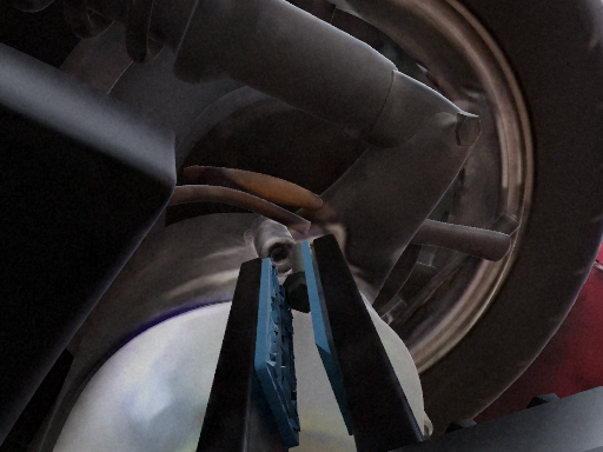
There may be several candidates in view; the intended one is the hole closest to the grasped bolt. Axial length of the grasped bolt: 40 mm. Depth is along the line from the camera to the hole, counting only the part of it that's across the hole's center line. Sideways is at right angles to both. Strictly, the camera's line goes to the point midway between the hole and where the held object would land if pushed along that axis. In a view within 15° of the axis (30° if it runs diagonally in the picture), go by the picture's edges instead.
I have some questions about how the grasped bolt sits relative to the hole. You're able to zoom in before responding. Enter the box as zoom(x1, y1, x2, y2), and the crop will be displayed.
zoom(220, 180, 350, 310)
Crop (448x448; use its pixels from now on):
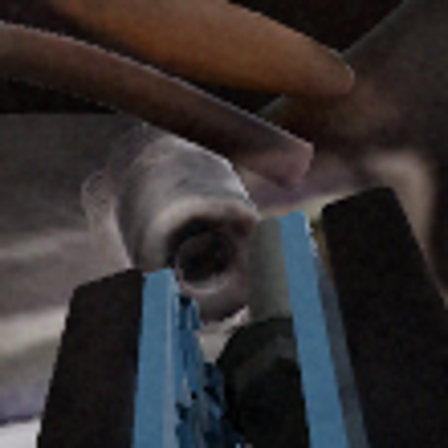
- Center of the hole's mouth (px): (204, 262)
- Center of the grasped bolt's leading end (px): (276, 242)
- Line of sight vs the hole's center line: 25.8°
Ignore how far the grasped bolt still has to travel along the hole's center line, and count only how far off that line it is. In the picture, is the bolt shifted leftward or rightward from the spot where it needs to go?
It's shifted rightward.
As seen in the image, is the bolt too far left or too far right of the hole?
Too far right
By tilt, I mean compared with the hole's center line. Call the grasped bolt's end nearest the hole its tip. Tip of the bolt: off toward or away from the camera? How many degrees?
Away, 8.0°
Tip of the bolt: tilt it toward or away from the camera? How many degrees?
Toward, 8.0°
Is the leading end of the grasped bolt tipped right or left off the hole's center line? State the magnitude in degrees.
7.8° right
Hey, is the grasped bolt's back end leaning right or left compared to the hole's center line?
Left
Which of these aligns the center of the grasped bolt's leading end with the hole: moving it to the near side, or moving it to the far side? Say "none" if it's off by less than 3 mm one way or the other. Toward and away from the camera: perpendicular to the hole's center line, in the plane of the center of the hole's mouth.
Far side
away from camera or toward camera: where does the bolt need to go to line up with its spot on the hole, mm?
away from camera, 4.0 mm
